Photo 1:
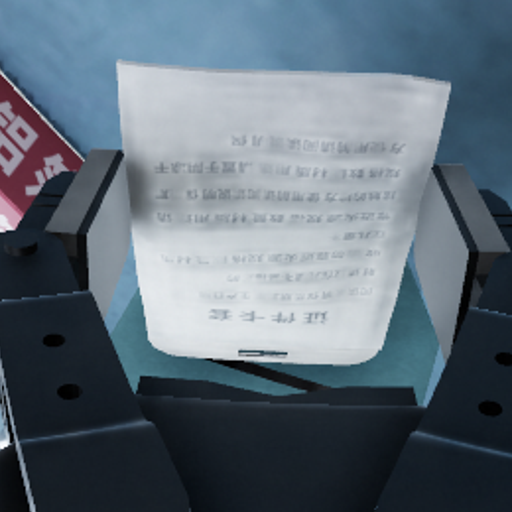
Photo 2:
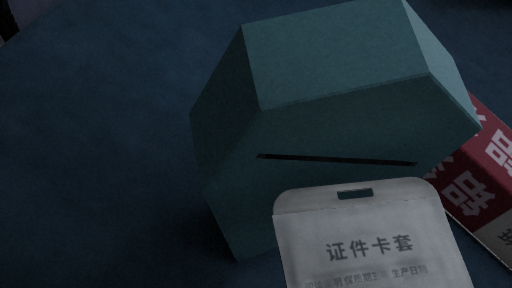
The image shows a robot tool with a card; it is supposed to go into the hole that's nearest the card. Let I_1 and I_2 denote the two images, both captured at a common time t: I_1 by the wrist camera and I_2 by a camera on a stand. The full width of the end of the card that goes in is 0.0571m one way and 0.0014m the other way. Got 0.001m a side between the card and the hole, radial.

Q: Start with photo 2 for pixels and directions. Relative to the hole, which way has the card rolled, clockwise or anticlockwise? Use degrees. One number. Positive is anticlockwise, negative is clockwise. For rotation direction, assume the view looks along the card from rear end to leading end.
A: 18
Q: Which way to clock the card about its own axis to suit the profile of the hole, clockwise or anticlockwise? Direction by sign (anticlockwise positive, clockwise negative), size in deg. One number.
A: -18
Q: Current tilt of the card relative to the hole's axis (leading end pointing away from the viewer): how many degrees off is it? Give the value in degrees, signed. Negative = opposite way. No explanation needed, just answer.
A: 1
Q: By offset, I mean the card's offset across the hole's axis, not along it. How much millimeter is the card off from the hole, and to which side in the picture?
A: 0.7 mm to the right
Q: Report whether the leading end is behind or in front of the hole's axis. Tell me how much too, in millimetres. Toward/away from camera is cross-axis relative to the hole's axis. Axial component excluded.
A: 1.8 mm in front
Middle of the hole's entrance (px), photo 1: (262, 372)
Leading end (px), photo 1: (263, 360)
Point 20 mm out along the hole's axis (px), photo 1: (264, 333)
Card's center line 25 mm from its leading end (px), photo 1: (267, 308)
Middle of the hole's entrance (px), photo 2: (342, 160)
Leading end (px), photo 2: (351, 182)
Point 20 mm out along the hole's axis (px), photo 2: (357, 213)
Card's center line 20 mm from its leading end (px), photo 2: (366, 238)
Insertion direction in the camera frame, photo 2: [-0.18, -0.85, 0.49]
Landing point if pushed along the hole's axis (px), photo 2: (343, 157)
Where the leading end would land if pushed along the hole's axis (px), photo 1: (262, 378)
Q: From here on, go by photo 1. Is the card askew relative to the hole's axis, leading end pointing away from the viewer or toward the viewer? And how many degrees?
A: 1° away
